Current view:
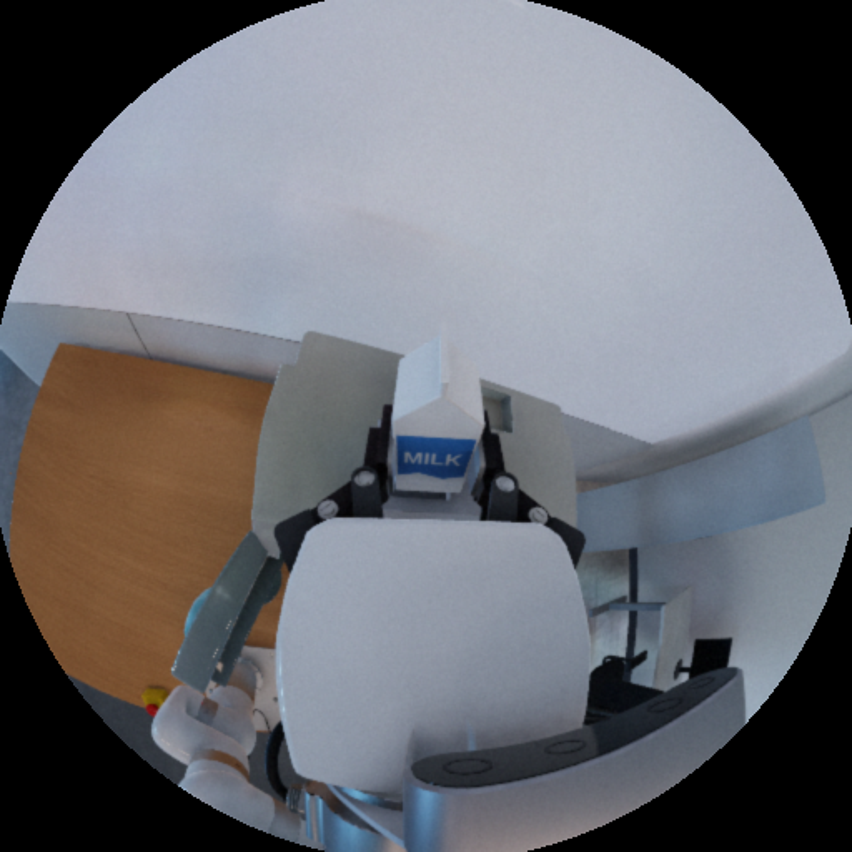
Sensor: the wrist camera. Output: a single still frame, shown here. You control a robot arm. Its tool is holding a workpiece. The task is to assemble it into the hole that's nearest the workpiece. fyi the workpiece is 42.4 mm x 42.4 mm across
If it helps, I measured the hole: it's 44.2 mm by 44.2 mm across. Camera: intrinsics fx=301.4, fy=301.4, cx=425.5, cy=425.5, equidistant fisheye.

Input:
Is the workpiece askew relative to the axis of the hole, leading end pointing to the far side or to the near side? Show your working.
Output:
Leading end at x=429, y=463
50 mm back along its center line: x=435, y=418
If it were straight, that would be at x=434, y=424
The difference has a component of 6.7 px to the far side
At about 1.55 px/mm, that's 6.7 / 1.55 = 4.3 mm
Its tail end leans asin(4.3 / 50) = 5° that way, so its leading end points to the near side
=> Near side
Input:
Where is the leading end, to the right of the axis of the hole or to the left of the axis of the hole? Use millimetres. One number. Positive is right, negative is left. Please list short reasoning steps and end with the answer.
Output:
Leading end at x=429, y=463, hole at x=419, y=468
Gap along the axis ≈ 10.8 mm
Pushed straight in, it lands at x=428, y=470
Its miss has a component of 8.5 px right
Scale that way ≈ 1.41 px/mm
Offset = 8.5 / 1.41 = 6.0 mm
=> 6.0
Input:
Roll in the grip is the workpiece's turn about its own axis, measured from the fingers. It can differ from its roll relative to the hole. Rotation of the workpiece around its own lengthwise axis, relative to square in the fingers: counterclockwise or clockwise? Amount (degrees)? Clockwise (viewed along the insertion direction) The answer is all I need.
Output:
1° clockwise
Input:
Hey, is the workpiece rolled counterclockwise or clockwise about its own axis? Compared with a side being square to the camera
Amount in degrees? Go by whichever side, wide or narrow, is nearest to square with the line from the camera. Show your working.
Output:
Across its leading end, its midline runs from x=398, y=462 to x=459, y=465
Square to the camera, that would run from x=398, y=459 to x=459, y=467
So it's rolled about 5° counterclockwise
=> 5° counterclockwise
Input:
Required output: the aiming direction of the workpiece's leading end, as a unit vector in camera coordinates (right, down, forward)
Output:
[-0.06, 0.60, 0.80]
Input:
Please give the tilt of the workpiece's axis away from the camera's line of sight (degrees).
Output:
30
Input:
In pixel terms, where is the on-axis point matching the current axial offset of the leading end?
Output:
x=420, y=462
